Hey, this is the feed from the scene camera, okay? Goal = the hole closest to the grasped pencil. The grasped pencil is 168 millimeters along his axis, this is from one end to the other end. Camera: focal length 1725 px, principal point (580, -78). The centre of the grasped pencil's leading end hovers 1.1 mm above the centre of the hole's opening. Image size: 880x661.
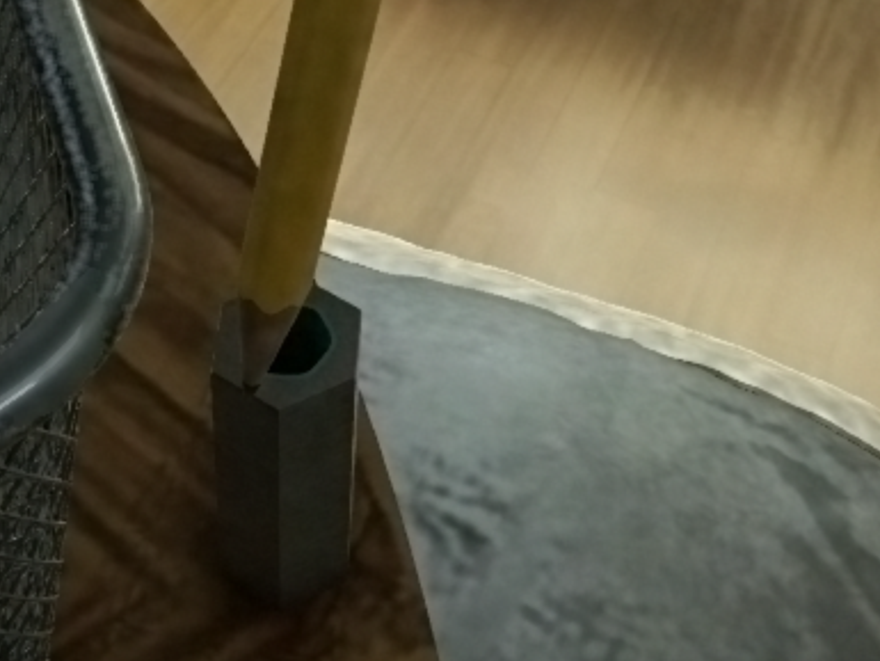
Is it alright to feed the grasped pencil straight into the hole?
Not yet. Swing the grasped pencil's rear end 9° left and 5° toward the camera, pivoting on its bottom. Move the grasped pencil 4.2 mm right and 7.3 mm away from the camera. Then guide it straight in.

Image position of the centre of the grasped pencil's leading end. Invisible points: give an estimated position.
(248, 395)

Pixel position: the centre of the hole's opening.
(287, 339)

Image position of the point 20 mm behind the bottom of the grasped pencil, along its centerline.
(277, 266)

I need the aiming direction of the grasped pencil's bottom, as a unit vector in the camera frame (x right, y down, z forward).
[-0.25, 0.79, 0.56]

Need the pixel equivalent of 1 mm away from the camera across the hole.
7.8

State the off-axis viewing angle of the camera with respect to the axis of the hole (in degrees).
34

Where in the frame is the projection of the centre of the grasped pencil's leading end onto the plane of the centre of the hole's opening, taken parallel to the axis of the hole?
(248, 401)
